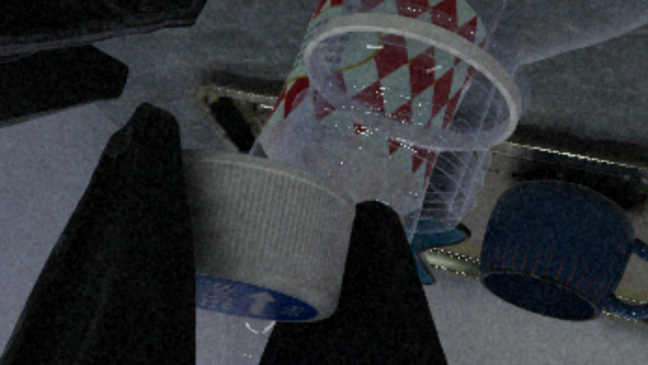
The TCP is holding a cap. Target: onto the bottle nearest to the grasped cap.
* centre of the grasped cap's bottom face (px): (244, 192)
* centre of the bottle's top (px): (364, 190)
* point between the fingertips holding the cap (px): (220, 213)
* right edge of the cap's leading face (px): (354, 213)
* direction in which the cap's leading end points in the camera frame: [0.18, -0.95, 0.26]
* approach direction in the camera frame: [0.39, -0.88, 0.25]
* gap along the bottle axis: 5 mm
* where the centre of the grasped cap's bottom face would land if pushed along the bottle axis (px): (259, 158)
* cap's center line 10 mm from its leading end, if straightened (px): (215, 258)
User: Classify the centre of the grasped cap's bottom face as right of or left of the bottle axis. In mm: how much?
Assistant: 15 mm left
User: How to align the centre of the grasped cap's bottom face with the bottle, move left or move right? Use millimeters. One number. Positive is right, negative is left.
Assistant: 15
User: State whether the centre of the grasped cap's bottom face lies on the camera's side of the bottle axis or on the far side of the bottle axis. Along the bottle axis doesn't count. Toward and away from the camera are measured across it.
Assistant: far side
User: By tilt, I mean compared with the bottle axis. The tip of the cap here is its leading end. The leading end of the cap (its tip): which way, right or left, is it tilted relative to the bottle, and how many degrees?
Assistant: Left, 13°
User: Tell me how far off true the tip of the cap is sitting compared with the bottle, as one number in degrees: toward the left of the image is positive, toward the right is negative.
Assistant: 13°
